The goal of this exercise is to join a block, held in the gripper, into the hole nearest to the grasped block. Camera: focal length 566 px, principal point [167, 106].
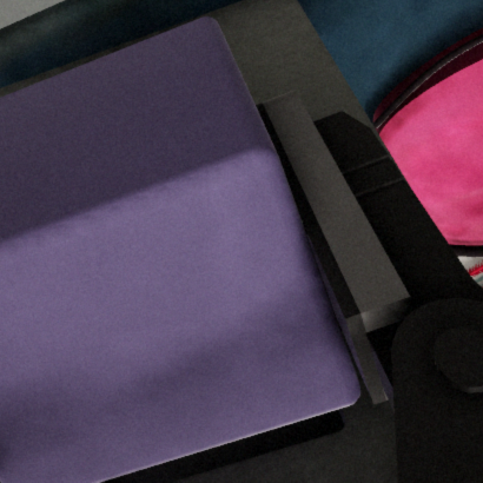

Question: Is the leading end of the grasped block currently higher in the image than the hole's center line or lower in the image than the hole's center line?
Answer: Lower
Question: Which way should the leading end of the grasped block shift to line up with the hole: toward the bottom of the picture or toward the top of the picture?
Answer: Up
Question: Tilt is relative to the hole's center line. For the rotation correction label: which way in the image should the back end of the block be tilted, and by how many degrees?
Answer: Right, 6°
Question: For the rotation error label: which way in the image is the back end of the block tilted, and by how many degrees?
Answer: Left, 6°
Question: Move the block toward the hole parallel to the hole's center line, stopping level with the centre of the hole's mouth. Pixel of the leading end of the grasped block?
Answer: [196, 359]
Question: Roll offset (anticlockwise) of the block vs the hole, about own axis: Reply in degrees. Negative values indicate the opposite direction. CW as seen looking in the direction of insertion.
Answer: -1
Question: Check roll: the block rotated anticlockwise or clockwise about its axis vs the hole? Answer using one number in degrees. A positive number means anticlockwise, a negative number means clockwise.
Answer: -1
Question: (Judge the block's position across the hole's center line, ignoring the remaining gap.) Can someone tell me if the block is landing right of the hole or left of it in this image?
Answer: It's landing right of it.
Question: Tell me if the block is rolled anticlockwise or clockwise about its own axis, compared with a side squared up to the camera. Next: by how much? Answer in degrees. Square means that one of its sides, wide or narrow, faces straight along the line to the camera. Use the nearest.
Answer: Clockwise, 19°
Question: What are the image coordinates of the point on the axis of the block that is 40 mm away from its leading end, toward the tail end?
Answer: [79, 160]
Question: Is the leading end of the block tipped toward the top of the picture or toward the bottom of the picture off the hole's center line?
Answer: Down
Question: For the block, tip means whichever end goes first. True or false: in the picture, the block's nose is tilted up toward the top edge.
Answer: False
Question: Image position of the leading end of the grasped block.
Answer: [175, 332]
